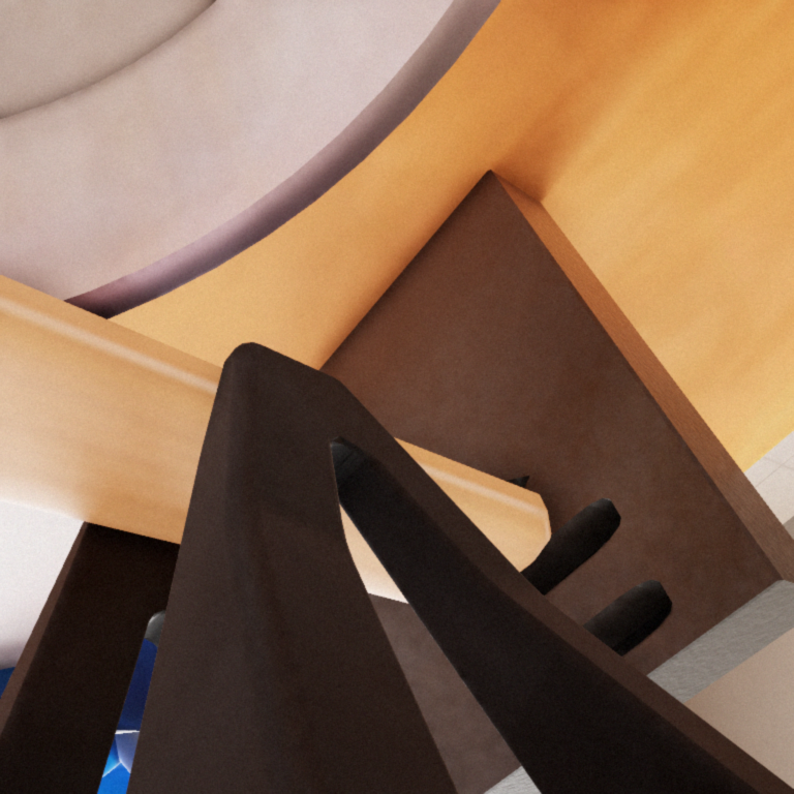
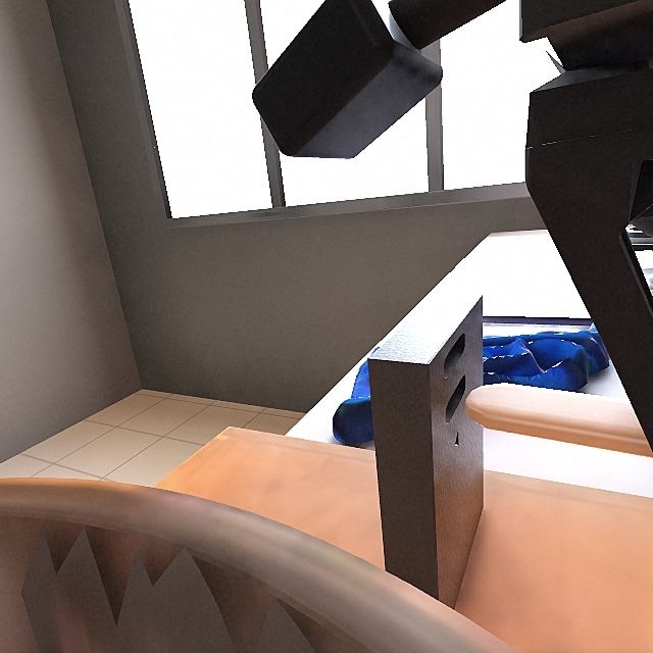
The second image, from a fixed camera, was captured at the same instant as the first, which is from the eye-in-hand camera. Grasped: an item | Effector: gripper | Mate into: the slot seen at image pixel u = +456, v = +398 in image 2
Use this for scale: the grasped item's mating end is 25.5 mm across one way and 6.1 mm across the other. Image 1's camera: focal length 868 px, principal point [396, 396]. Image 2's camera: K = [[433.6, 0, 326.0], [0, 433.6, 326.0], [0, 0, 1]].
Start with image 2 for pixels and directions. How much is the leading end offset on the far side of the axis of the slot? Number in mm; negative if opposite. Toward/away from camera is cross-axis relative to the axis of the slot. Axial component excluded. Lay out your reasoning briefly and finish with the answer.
Image 2: leading end at [469, 400], slot at [456, 398]
Image 1: leading end at [512, 562], slot at [552, 561]
Let g be the gap along the axis, d the offset away from image 2's camera, and s the offset downward in image 2
s ≈ 0.1 mm
In image 2 it looks 3.9 mm out along the axis: 0.98 g + 0.21 d = 3.9
In image 1 it looks 5.8 mm out along the axis: 0.63 g + 0.73 d + 0.27 s = 5.8
Solving: g = 2.8 mm, d = 5.5 mm
Final answer: 5.5
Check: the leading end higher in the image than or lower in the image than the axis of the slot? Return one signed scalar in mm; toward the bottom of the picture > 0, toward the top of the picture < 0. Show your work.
Leading end at [469, 400], slot at [456, 398]
Gap along the axis ≈ 2.8 mm
Pushed straight in, it lands at [460, 399]
Its miss has a component of 0.5 px toward the bottom of the picture
Scale that way ≈ 3.23 px/mm
Offset = 0.5 / 3.23 = 0.2 mm
Final answer: 0.2
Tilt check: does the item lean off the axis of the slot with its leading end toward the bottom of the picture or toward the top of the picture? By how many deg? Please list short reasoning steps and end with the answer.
Leading end at [469, 400]
30 mm back along its center line: [579, 414]
If it were straight, that would be at [579, 414]
The difference has a component of 0.3 px toward the top of the picture
At about 3.63 px/mm, that's 0.3 / 3.63 = 0.1 mm
Its rear end leans asin(0.1 / 30) = 0° that way
Final answer: 0 degrees
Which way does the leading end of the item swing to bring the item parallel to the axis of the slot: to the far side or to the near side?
Near side
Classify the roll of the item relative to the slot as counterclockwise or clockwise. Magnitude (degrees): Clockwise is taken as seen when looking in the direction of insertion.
2 degrees clockwise
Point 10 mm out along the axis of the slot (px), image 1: [509, 550]
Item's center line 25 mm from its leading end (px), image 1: [401, 531]
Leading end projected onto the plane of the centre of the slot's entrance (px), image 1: [524, 565]
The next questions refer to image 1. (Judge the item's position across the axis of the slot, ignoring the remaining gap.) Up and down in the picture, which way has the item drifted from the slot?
Down
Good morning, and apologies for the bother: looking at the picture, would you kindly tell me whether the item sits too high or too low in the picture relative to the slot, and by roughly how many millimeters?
Too low, by 1.7 mm
